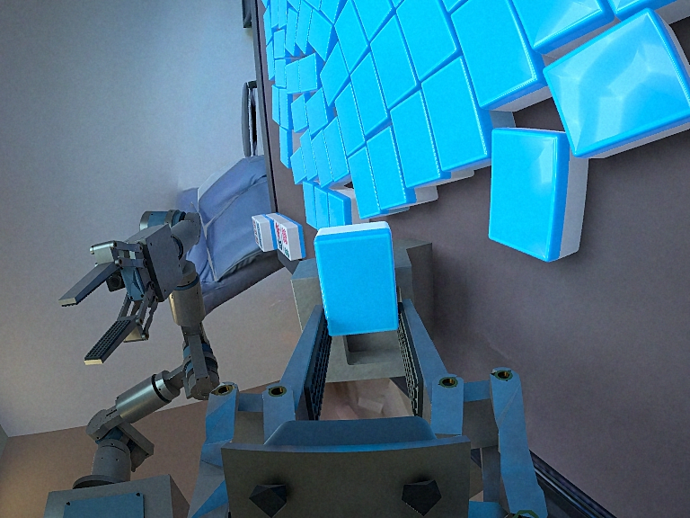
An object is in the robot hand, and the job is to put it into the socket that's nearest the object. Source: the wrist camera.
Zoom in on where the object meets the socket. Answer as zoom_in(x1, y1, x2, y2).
zoom_in(170, 60, 550, 440)
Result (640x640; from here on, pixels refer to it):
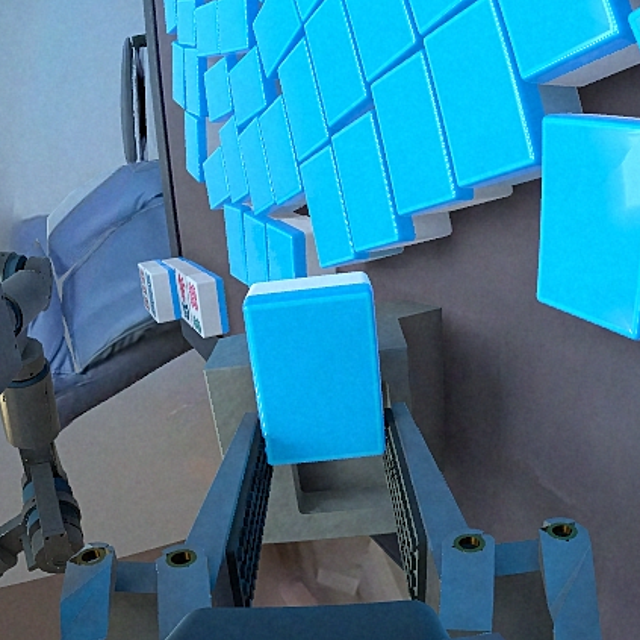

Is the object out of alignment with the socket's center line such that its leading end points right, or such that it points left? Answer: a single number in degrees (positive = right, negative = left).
-1

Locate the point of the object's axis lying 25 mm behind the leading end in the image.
(317, 383)

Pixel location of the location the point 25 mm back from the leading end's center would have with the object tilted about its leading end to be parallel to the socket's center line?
(315, 386)

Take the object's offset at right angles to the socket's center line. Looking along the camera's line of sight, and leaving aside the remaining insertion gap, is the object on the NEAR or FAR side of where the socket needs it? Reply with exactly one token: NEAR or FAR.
NEAR

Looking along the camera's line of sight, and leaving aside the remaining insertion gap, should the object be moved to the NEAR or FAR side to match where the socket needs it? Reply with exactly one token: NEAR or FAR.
FAR

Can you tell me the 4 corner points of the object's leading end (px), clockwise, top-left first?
(249, 283), (366, 269), (379, 421), (271, 432)

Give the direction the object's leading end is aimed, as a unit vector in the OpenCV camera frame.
[0.03, -0.29, 0.96]

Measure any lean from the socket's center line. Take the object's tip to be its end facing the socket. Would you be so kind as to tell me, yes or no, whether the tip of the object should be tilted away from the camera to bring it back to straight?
No

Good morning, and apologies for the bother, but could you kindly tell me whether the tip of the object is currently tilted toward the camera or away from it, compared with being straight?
Away

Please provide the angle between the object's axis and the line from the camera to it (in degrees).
19°

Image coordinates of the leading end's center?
(317, 355)

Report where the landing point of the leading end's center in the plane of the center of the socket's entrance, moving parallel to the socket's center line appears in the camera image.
(317, 344)

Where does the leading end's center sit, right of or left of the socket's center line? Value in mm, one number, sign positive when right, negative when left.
-9

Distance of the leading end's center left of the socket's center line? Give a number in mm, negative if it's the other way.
9
